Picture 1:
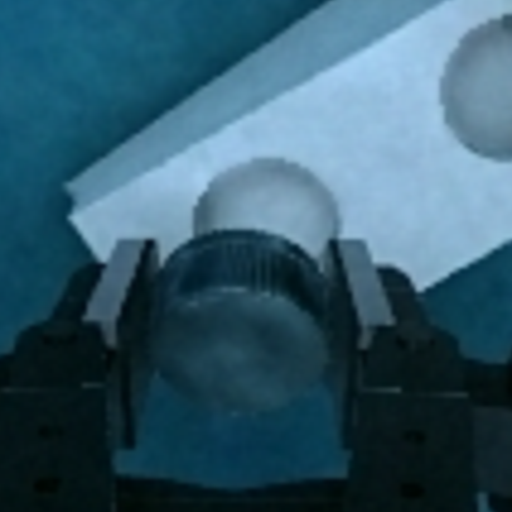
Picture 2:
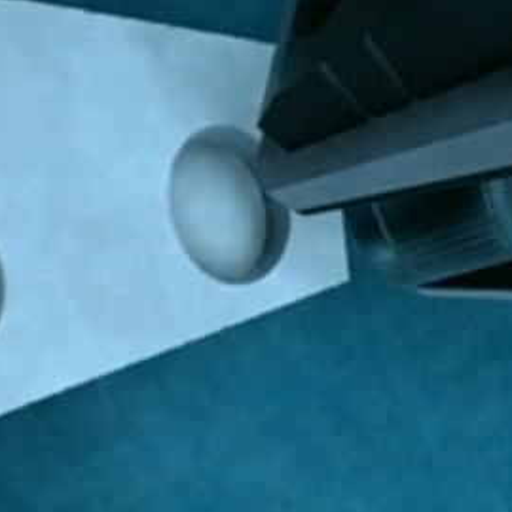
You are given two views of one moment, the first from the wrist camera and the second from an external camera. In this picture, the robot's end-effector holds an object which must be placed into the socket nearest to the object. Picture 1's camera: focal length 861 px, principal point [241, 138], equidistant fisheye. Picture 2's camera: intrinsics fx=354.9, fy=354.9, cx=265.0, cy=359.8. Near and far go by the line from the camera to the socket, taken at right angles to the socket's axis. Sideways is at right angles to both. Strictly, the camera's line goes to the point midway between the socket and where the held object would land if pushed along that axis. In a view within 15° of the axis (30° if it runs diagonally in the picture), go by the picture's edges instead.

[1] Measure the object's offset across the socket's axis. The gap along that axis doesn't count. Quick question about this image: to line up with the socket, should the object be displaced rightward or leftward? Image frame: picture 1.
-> It should be displaced rightward.
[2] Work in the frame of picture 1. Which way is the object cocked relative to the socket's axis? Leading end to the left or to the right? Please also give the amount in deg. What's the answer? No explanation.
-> 2° right
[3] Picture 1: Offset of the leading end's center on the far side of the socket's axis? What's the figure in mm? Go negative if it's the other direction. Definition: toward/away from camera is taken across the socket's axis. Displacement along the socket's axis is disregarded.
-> 0
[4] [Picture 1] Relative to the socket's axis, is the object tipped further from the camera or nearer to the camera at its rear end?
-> Further
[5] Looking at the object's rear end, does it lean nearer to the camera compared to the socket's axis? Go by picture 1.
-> No
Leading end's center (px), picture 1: [240, 296]
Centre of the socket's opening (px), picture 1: [266, 228]
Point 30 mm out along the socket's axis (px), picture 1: [271, 287]
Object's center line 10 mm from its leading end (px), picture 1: [239, 334]
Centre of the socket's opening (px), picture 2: [237, 209]
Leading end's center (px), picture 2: [388, 188]
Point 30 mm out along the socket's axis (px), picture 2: [349, 177]
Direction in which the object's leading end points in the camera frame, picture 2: [-0.69, 0.09, 0.72]
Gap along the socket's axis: 33 mm
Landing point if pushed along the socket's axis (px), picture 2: [256, 219]
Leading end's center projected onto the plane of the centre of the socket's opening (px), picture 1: [241, 229]
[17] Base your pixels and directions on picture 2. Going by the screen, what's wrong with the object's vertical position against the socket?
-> It's low
